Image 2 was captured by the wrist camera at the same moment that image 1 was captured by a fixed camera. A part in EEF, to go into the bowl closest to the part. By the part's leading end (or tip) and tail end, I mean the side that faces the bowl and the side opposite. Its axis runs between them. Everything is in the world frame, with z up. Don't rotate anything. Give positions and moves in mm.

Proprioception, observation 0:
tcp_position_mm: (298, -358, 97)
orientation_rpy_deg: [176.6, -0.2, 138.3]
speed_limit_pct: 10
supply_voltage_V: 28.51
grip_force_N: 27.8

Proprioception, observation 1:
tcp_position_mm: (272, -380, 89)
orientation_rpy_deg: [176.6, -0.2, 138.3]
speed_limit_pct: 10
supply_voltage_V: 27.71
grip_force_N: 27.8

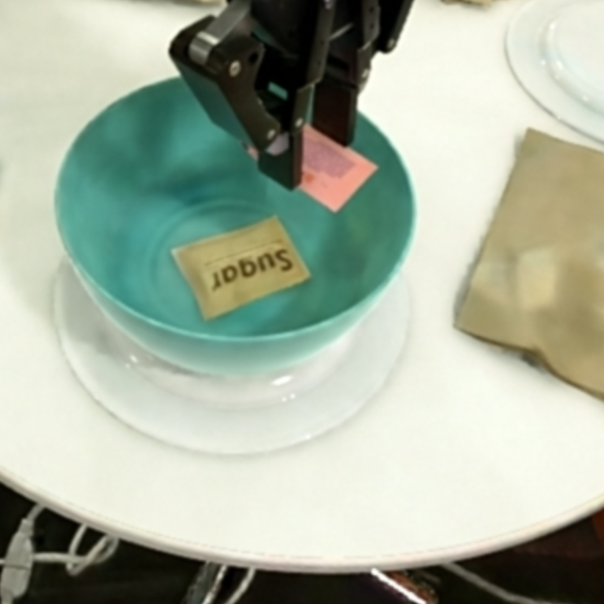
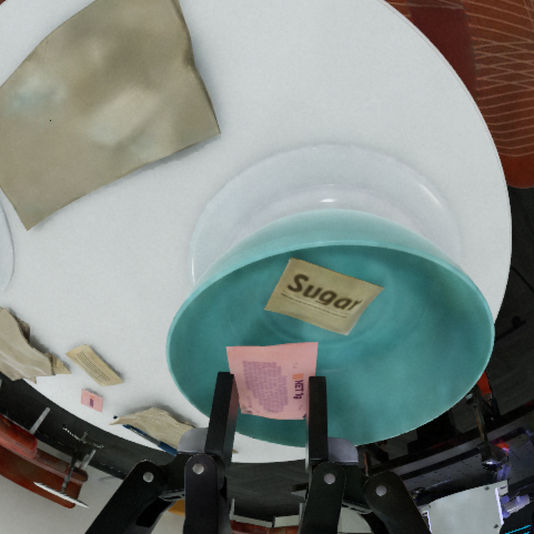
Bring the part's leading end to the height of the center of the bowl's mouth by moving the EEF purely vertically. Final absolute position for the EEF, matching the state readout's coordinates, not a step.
(272, -380, 79)

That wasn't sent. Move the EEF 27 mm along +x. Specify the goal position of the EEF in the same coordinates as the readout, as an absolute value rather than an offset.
(299, -380, 89)
